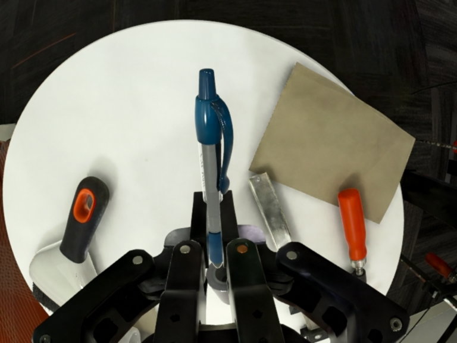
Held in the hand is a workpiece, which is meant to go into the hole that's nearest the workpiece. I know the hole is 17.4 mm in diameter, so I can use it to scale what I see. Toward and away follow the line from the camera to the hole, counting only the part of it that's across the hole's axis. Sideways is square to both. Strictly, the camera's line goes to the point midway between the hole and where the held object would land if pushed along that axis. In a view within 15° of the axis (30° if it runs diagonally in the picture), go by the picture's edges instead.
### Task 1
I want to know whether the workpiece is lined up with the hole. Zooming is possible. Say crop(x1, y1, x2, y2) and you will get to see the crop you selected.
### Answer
crop(160, 210, 260, 310)
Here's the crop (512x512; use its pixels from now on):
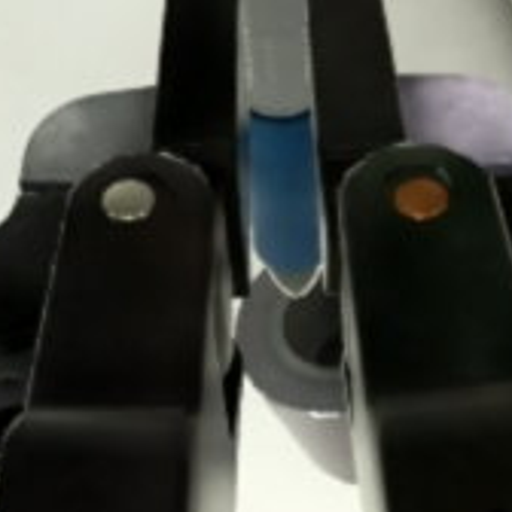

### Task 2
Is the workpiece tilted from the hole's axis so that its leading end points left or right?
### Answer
Left

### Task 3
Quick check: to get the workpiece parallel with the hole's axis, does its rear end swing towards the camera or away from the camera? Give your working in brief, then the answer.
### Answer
Leading end at (296, 285)
50 mm back along its center line: (284, 103)
If it were straight, that would be at (186, 84)
The difference has a component of 52.0 px towards the camera
At about 6.12 px/mm, that's 52.0 / 6.12 = 8.5 mm
Its rear end leans asin(8.5 / 50) = 10° that way, so its leading end points away from the camera
So: Away

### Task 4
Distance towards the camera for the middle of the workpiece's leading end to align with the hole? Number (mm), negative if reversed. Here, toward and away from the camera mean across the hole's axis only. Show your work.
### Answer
Leading end at (296, 285), hole at (336, 318)
Gap along the axis ≈ 8.1 mm
Pushed straight in, it lands at (310, 309)
Its miss has a component of 19.9 px away from the camera
Scale that way ≈ 5.35 px/mm
Offset = 19.9 / 5.35 = 3.7 mm
So: 3.7
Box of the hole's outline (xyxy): [282, 271, 390, 367]
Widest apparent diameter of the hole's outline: 112 px
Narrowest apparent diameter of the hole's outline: 94 px
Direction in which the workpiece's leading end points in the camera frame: [-0.01, 0.76, 0.66]
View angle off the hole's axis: 31°
